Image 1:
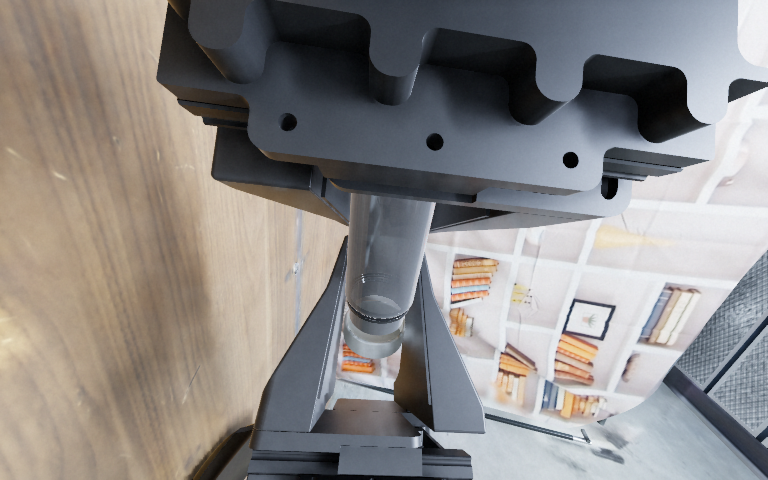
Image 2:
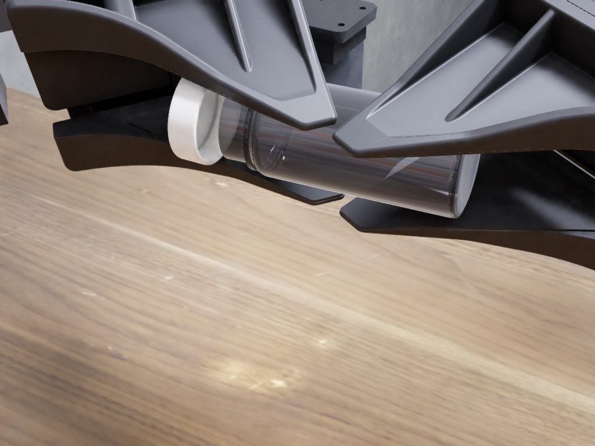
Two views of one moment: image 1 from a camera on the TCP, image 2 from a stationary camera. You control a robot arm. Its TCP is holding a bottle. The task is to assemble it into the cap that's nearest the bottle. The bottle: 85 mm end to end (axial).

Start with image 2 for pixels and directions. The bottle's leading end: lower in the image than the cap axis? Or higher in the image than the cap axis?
Higher

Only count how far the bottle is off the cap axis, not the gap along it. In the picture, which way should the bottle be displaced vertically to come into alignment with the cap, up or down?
Down

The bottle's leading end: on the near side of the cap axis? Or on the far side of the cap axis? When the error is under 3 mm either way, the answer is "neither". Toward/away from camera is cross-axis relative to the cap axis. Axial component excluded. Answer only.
neither

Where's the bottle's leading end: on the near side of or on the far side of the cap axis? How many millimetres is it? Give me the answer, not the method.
Far side, 1.3 mm

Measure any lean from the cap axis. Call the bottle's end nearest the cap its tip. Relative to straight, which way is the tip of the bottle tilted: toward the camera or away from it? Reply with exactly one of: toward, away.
toward

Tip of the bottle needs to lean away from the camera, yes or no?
Yes

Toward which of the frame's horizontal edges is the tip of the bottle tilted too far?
Toward the bottom edge

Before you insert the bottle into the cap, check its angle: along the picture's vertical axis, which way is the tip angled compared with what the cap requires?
Down
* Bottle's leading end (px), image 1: [376, 313]
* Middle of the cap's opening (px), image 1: [375, 319]
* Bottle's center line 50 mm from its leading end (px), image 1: [388, 233]
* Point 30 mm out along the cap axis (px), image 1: [381, 275]
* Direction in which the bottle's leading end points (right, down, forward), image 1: [-0.12, 0.88, 0.46]
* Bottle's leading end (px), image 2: [236, 117]
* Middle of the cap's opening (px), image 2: [219, 117]
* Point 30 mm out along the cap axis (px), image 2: [294, 136]
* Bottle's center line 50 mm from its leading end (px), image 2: [369, 145]
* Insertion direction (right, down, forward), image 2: [-0.90, -0.26, 0.34]
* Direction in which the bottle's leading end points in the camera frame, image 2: [-0.93, -0.22, 0.31]
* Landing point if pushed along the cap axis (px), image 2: [221, 113]
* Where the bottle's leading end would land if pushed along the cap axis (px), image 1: [375, 321]
